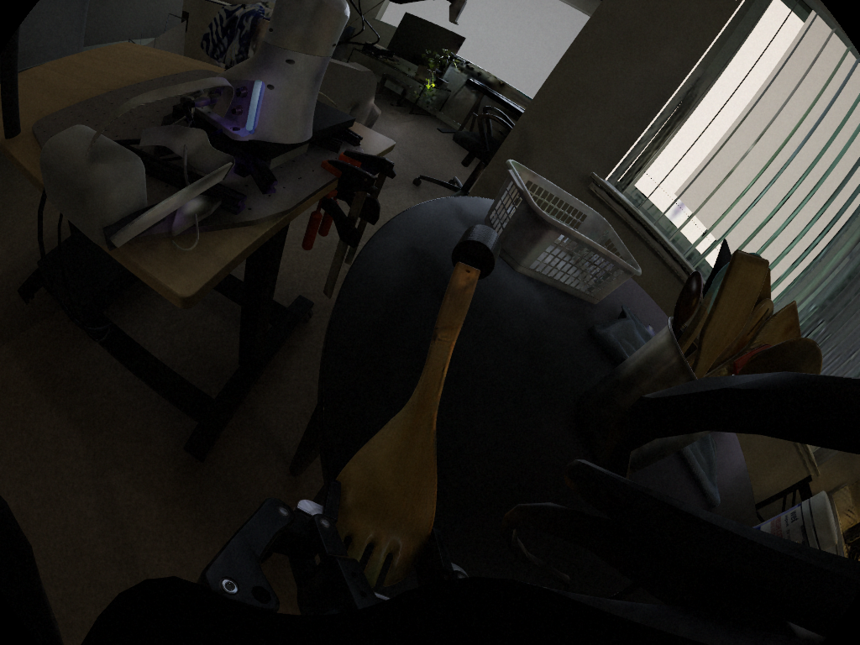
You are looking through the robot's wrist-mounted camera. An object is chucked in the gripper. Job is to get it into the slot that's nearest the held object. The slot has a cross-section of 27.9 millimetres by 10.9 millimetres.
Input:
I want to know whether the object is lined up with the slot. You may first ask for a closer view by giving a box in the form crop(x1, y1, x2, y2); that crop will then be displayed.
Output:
crop(400, 230, 500, 330)
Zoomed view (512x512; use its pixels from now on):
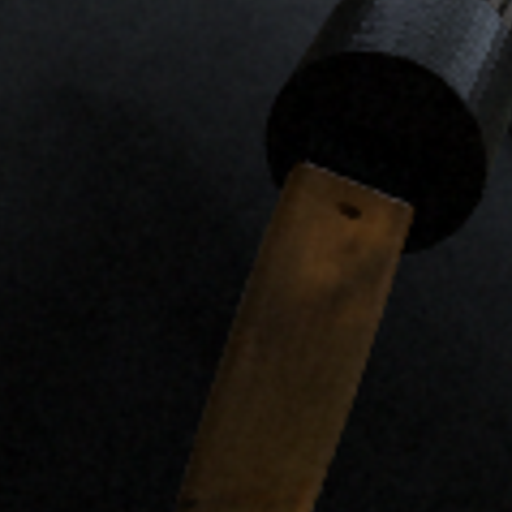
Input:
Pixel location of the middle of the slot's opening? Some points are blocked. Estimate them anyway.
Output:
(374, 156)
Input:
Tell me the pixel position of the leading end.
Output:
(350, 194)
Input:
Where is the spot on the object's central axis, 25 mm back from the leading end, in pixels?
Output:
(329, 258)
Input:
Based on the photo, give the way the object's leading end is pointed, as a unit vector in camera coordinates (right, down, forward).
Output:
[0.25, -0.61, 0.75]
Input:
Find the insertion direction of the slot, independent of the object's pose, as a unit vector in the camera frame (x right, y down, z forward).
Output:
[0.32, -0.58, 0.75]
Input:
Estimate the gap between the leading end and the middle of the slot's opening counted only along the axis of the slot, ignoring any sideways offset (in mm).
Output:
3.2 mm
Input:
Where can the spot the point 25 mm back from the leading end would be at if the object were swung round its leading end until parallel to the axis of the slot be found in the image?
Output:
(320, 253)
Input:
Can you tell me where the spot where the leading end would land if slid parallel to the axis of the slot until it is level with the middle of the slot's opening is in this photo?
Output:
(353, 187)
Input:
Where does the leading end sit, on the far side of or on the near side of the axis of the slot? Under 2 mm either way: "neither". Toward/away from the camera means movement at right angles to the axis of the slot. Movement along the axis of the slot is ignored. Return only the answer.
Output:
far side
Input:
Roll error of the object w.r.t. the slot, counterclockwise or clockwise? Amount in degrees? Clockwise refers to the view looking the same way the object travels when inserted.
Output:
clockwise, 1.8°
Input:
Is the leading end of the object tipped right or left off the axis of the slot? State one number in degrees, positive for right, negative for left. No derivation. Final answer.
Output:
-4.5
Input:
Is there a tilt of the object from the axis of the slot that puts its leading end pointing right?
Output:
no
